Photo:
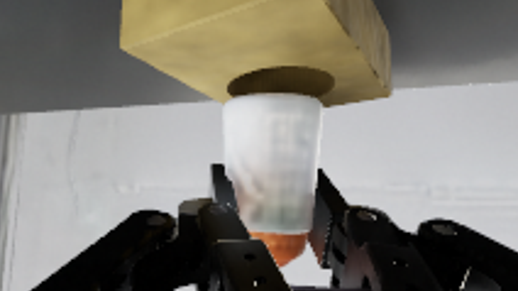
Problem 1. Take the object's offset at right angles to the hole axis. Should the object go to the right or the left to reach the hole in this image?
The right
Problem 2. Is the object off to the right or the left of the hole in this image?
The left
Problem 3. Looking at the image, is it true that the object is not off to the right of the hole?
Yes
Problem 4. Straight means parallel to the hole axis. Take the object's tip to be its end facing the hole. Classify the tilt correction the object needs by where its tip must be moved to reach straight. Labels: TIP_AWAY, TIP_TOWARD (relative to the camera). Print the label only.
TIP_AWAY
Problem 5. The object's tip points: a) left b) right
b
